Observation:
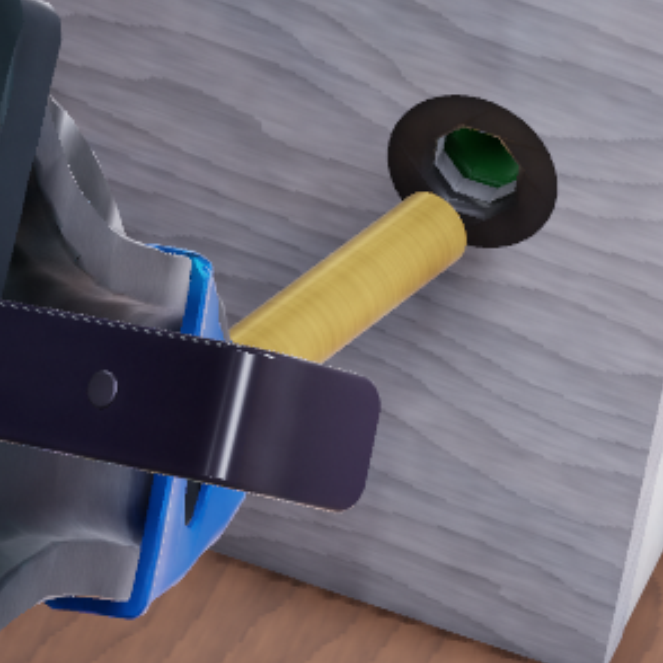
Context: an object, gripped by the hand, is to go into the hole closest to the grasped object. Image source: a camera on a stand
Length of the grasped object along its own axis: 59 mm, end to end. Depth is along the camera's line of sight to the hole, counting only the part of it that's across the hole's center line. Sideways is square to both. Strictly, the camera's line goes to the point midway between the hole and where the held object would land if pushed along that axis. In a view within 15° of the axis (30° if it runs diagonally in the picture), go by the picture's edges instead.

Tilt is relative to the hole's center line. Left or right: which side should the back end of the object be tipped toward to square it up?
Right
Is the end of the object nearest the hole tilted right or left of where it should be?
right
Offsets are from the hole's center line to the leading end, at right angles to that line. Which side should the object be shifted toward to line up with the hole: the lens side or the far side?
the lens side
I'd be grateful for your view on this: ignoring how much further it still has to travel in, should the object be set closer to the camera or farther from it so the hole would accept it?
closer
